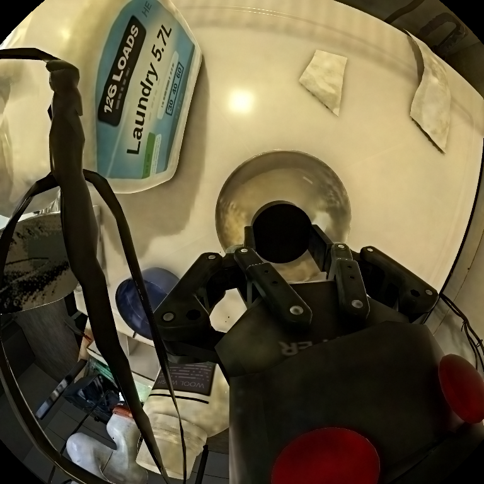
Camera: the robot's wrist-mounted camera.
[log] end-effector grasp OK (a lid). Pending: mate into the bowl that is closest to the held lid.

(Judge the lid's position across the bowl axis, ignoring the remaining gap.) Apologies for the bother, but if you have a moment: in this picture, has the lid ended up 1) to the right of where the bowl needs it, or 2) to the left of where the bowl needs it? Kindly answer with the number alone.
2
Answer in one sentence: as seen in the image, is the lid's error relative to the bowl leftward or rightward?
Its error is leftward.
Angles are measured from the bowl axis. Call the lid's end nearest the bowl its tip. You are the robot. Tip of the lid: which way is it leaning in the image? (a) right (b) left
b
